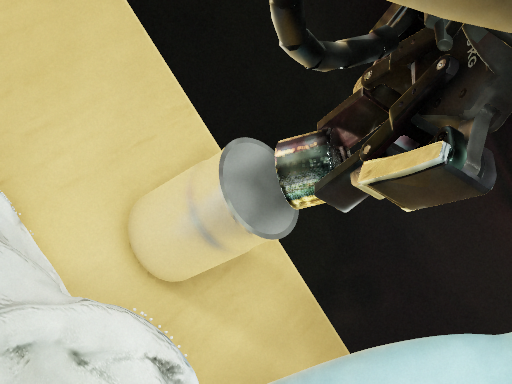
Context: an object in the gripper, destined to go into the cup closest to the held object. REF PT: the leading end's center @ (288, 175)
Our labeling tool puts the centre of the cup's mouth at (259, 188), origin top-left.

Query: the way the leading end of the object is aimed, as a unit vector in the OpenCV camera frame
[-0.90, 0.23, 0.36]
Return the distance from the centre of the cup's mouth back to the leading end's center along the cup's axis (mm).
15.6
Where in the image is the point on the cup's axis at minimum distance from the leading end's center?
(279, 177)
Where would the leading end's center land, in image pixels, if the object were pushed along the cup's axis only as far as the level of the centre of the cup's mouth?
(268, 185)
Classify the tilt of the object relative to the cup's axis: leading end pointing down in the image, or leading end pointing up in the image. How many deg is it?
12.3 degrees up
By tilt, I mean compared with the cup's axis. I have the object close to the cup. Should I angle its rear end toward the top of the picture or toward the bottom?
Top
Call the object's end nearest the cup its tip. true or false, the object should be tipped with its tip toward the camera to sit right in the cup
false
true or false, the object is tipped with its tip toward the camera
true
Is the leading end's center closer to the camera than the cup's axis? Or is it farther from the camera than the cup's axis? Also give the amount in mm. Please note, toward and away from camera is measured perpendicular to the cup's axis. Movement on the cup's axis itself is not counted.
7.3 mm farther
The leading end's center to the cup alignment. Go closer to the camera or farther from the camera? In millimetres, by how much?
7.3 mm closer
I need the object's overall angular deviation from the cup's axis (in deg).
22.4
